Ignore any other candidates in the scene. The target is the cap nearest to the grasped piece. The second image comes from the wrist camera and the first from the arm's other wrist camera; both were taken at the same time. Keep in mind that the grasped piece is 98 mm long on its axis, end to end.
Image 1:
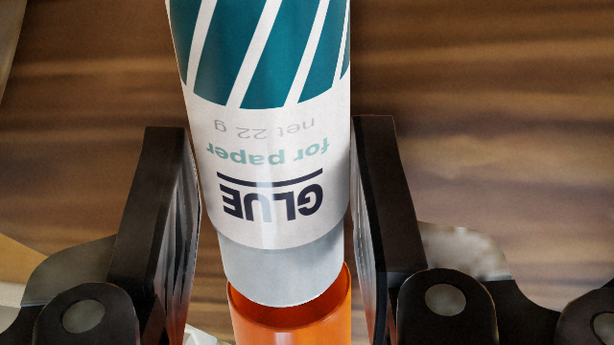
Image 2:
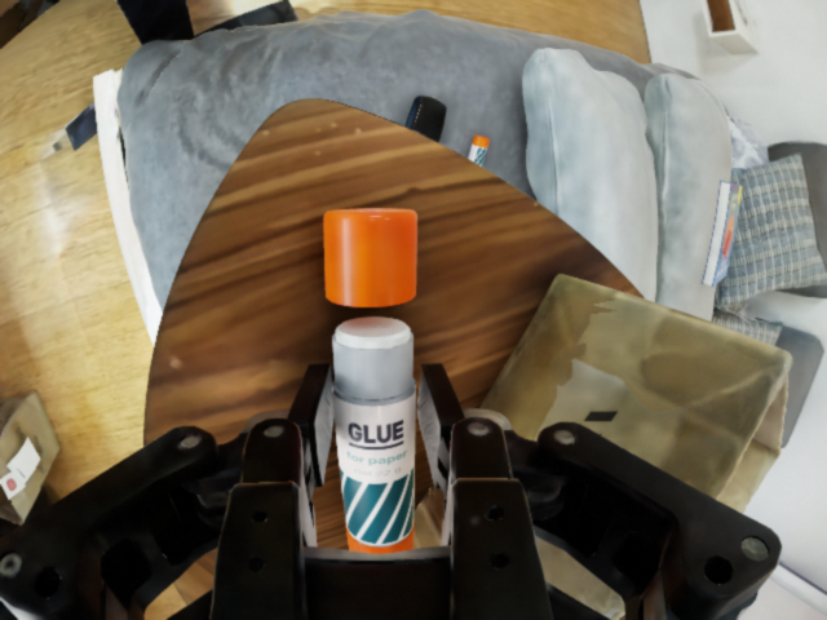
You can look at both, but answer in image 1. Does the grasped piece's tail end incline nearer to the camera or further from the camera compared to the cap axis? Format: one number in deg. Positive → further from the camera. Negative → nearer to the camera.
-3

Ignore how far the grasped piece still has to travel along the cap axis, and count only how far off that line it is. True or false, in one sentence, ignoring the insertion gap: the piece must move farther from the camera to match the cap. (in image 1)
True, it must move farther from the camera.

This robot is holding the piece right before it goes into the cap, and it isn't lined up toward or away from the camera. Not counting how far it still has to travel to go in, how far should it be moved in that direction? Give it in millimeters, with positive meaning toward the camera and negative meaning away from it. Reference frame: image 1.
-3.7 mm

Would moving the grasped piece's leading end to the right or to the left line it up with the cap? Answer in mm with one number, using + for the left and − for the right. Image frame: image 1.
-0.5

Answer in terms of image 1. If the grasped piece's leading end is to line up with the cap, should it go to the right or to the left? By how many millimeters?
0.5 mm right
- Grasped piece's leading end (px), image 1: (284, 265)
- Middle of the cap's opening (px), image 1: (288, 280)
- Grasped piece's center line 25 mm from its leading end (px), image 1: (275, 174)
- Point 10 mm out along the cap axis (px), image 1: (285, 248)
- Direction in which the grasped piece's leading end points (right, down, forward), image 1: [0.04, 0.75, 0.66]
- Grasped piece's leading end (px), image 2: (372, 325)
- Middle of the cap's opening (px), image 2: (371, 294)
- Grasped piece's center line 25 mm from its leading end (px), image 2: (374, 400)
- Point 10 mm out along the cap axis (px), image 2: (371, 325)
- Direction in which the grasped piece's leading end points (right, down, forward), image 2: [0.01, -0.97, -0.25]
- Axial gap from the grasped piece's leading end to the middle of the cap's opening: 8.7 mm
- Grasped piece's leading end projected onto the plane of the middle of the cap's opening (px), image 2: (372, 297)
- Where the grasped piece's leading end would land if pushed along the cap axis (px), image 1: (287, 293)
